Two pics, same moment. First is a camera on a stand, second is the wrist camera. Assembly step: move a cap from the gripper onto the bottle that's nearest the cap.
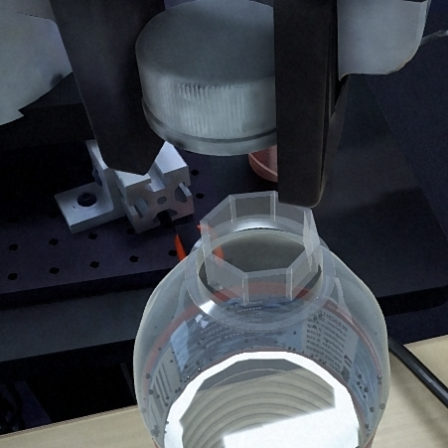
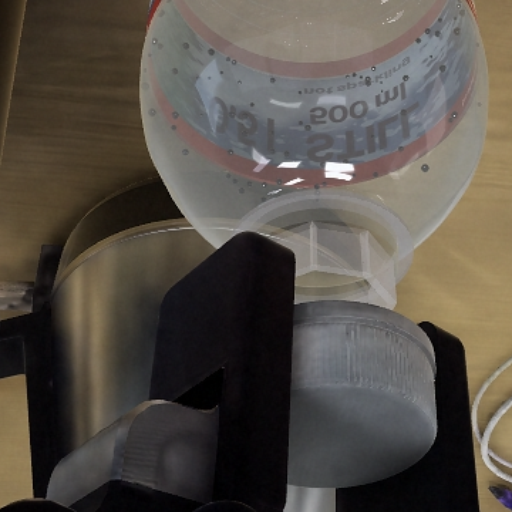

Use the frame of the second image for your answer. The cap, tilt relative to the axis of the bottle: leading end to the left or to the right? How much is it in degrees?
0.1 deg right

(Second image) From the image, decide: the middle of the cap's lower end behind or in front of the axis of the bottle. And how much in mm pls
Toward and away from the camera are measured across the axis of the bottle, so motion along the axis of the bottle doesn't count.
14 mm in front
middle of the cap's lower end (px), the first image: (227, 104)
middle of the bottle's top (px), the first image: (259, 231)
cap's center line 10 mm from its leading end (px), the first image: (222, 49)
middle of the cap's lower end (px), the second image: (328, 362)
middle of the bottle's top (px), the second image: (322, 309)
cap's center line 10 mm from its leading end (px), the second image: (331, 427)
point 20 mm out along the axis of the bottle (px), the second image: (326, 422)
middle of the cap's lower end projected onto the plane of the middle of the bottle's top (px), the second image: (324, 254)
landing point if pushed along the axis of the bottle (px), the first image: (233, 184)
